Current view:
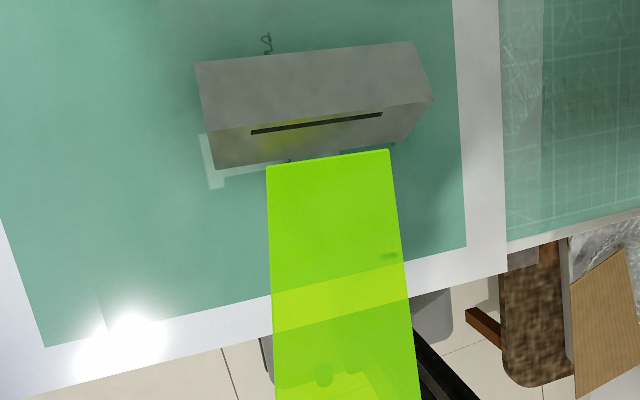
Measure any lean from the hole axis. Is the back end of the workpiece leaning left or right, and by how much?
Left, 9.9°
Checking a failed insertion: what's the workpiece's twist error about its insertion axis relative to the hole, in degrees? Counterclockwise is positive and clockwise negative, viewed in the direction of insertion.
21.2°
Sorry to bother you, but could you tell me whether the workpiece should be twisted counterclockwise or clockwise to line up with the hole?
Clockwise
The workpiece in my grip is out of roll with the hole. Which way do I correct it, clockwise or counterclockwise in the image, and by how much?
Clockwise, by 21.2°.
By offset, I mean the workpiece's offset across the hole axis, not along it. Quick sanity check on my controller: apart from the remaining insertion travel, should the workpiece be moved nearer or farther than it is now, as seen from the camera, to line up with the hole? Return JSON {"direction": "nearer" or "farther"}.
{"direction": "nearer"}
